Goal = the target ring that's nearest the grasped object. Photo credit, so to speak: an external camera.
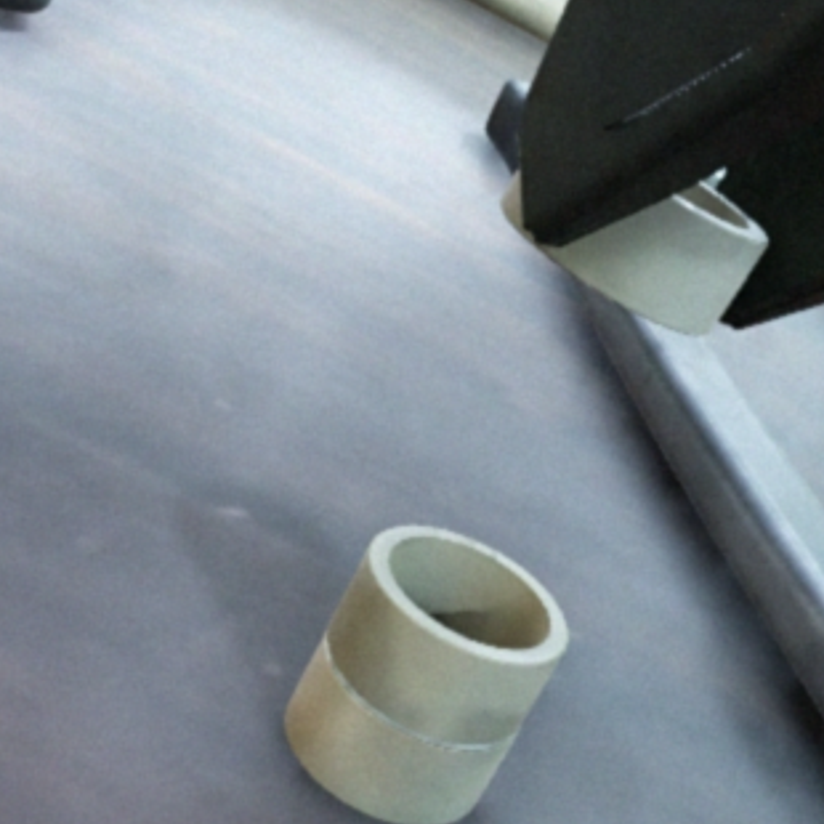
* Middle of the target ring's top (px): (470, 591)
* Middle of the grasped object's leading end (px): (604, 267)
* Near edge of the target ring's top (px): (445, 640)
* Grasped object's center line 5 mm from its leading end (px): (635, 218)
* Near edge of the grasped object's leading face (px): (591, 289)
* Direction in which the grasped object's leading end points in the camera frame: [-0.52, 0.80, 0.29]
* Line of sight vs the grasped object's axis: 79.3 degrees
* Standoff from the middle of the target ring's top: 0.0348 m
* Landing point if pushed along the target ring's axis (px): (432, 584)
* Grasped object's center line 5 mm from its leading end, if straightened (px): (632, 217)

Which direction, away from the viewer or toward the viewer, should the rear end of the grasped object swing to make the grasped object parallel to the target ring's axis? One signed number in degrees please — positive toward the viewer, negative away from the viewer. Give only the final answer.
4.0

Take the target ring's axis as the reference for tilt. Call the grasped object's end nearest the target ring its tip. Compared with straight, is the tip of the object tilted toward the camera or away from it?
The tip is tilted 4.0° toward the camera.

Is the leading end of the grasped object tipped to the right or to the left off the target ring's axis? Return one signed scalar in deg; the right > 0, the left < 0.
-3.4

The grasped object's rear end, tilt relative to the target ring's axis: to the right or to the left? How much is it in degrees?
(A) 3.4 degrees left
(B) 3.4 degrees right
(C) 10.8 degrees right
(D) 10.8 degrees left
B
